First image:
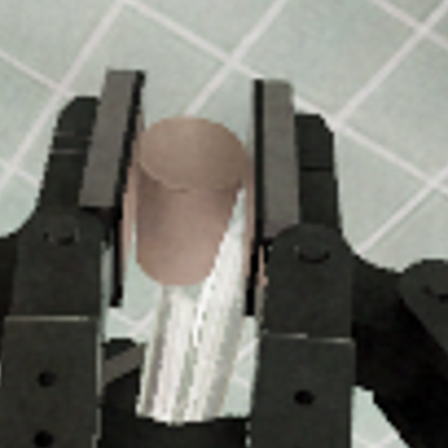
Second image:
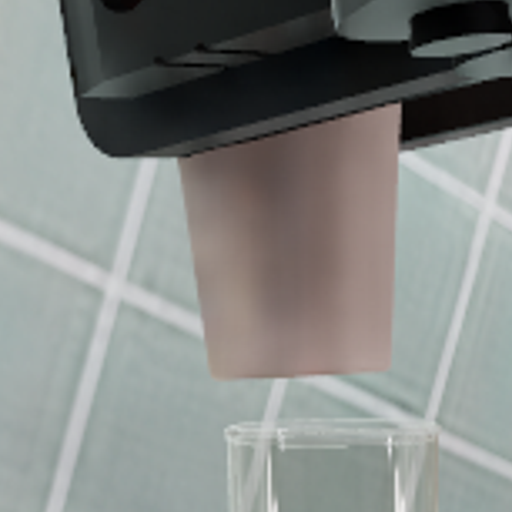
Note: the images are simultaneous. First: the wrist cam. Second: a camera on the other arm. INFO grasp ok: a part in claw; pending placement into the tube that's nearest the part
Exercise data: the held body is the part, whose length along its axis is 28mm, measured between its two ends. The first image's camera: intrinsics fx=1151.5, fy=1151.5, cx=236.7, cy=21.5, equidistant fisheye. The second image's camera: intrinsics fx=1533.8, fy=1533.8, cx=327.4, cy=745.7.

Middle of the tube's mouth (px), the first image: (210, 266)
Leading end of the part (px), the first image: (175, 257)
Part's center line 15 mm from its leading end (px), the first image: (184, 202)
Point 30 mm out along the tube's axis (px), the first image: (233, 159)
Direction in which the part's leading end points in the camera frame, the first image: [-0.14, 0.80, 0.58]
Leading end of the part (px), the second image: (301, 376)
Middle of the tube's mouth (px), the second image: (332, 425)
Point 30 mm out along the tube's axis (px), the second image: (328, 66)
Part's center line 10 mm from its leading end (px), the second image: (293, 253)
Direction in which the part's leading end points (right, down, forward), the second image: [0.06, 0.97, 0.23]
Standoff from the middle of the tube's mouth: 4 mm
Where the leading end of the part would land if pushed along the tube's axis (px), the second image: (302, 430)
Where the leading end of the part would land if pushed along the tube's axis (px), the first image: (172, 272)
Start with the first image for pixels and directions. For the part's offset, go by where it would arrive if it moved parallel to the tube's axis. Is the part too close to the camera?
Yes.
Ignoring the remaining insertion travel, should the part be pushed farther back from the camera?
Yes.
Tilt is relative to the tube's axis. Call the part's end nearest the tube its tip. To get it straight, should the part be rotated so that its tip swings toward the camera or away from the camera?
Away from the camera
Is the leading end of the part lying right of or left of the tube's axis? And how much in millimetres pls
7 mm left
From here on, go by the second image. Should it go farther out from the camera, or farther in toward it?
Farther out from the camera, 7 mm.
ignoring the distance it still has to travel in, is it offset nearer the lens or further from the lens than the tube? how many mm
nearer the lens, 7 mm
